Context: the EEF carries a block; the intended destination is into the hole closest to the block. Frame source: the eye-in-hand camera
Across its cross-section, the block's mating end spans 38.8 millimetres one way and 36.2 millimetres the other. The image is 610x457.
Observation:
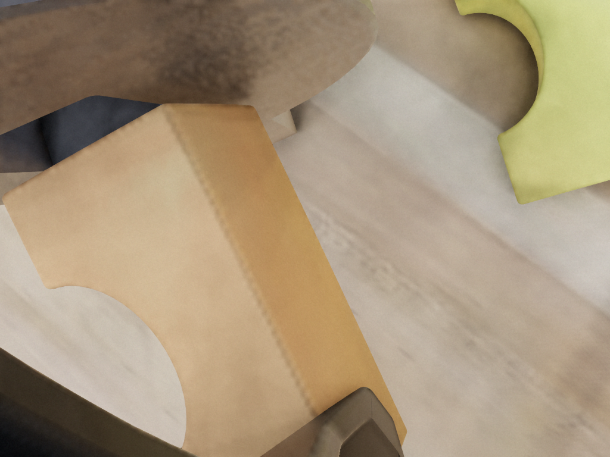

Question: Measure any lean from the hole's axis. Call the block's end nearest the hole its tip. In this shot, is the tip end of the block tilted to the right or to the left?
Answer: It's tilted to the left.
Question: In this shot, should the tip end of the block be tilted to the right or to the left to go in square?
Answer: It should be tilted to the right.
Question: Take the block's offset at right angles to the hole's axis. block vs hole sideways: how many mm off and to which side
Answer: 11.1 mm, right
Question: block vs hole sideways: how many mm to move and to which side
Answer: 11.1 mm, left
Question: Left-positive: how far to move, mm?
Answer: 11.1 mm
